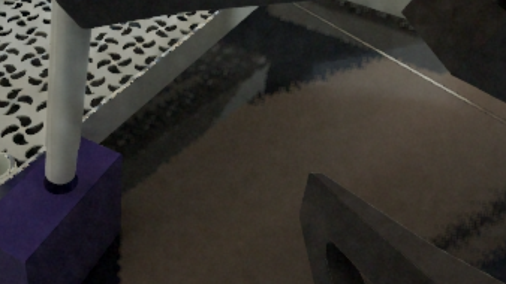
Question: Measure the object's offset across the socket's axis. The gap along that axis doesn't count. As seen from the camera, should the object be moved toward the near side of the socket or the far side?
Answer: far

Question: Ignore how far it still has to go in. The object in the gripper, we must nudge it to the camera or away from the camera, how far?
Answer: Away from the camera, 3.8 mm.

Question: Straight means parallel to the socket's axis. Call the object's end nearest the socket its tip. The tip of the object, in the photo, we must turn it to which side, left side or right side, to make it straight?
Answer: right

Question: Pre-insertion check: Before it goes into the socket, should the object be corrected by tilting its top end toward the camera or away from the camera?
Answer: Its top end should be tilted 2° away from the camera.
